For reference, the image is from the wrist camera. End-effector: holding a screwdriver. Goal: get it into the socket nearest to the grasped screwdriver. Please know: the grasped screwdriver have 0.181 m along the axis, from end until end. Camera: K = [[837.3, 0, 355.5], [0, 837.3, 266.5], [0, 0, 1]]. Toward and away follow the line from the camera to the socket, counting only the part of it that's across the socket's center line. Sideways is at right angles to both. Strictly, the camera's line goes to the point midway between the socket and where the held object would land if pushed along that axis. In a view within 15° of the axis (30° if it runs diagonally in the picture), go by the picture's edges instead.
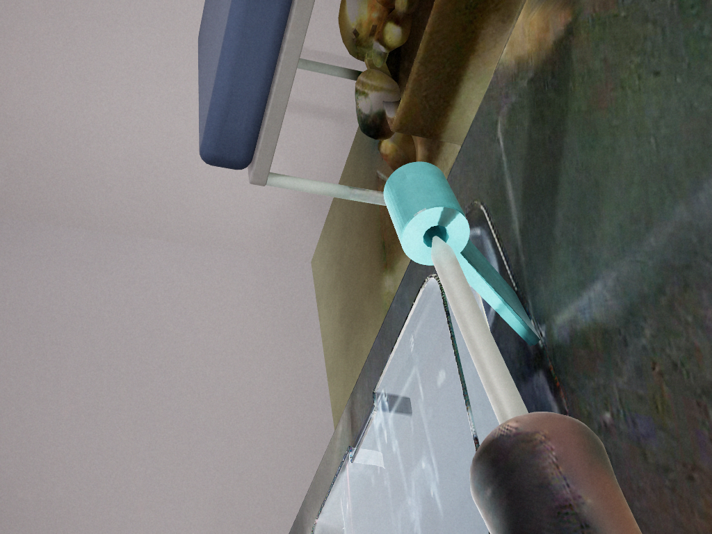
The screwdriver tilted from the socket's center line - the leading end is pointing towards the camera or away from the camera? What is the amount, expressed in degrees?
5° away
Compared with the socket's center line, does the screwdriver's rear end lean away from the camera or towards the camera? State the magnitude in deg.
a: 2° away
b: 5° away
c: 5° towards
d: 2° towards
c
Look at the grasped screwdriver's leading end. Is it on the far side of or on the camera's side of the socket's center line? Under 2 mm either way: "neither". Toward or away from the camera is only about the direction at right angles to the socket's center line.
neither
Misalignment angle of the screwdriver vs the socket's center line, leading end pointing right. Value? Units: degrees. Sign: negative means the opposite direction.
1
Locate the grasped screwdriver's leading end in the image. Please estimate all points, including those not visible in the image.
[435, 238]
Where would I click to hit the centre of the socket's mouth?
[436, 236]
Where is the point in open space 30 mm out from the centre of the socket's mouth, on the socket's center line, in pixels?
[469, 310]
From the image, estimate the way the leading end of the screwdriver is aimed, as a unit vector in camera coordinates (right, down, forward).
[-0.12, -0.51, 0.85]
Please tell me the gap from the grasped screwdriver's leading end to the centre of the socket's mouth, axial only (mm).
1
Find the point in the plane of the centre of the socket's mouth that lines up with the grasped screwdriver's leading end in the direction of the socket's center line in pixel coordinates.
[434, 236]
